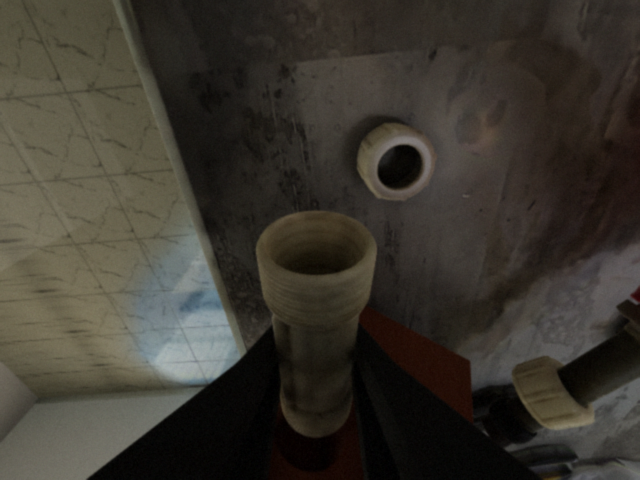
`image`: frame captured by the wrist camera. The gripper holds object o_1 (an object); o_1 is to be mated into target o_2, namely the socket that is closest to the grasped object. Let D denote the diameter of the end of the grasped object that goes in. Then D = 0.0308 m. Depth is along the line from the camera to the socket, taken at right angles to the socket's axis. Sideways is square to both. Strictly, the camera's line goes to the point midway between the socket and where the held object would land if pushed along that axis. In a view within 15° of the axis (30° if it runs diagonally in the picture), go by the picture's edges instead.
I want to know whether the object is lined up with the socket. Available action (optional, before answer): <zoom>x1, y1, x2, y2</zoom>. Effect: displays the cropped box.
<zoom>200, 140, 540, 480</zoom>
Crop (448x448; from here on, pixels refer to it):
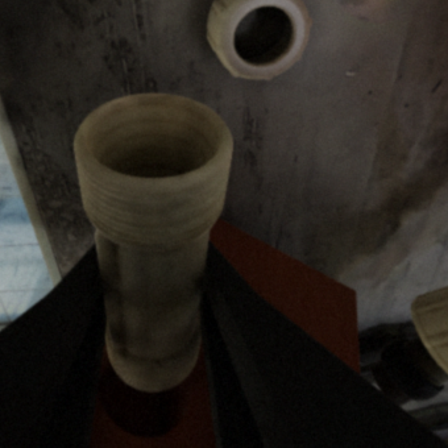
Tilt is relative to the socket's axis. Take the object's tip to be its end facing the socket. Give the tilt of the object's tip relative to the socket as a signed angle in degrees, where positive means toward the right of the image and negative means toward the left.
+10°
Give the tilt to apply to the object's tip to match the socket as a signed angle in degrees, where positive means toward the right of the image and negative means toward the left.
-10°
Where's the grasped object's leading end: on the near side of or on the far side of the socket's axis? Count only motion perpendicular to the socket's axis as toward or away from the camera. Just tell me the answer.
Far side
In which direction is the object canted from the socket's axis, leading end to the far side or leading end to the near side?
Far side
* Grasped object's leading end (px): (153, 340)
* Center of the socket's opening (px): (145, 375)
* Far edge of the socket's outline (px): (163, 333)
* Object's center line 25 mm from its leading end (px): (153, 300)
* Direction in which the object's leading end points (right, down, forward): [-0.01, 0.81, 0.59]
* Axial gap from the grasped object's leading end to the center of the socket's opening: 13 mm
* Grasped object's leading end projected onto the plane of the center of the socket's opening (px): (144, 360)
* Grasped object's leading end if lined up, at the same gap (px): (154, 355)
